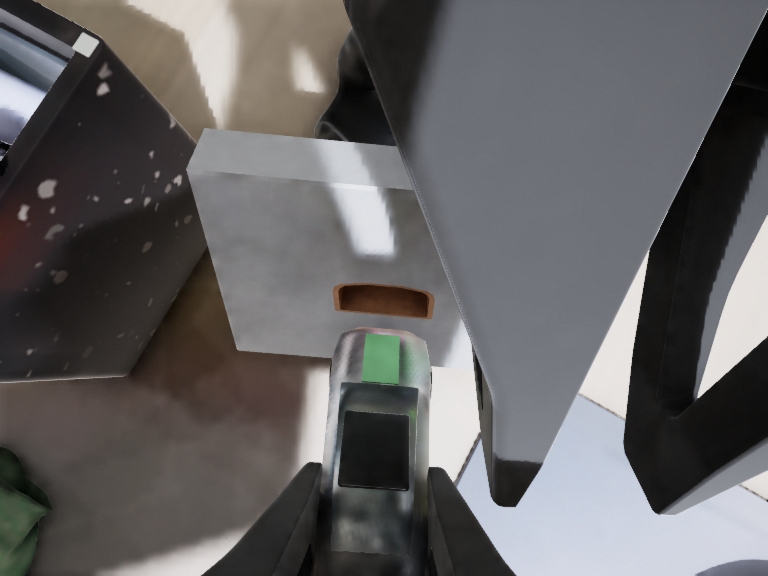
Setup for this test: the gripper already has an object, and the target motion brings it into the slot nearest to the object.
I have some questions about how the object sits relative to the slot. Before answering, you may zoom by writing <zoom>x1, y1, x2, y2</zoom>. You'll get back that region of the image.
<zoom>170, 126, 620, 576</zoom>
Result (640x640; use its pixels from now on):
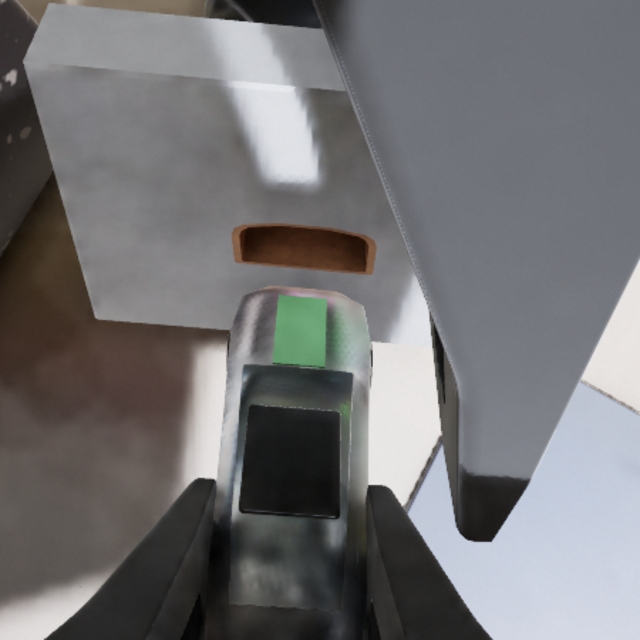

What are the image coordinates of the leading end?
(303, 293)

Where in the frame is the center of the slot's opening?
(305, 248)

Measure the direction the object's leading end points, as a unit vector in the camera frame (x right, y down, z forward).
[0.05, -0.77, 0.64]

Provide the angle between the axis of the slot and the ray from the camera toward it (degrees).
53.1

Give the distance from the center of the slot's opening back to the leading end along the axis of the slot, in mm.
13.3

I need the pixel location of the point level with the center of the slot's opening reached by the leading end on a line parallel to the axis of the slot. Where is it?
(307, 235)

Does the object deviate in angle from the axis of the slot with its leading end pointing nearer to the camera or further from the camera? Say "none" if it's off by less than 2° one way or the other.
none

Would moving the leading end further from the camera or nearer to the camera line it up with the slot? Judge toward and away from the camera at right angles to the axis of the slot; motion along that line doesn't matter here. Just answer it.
further

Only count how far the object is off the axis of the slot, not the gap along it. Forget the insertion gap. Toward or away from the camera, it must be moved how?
Away from the camera
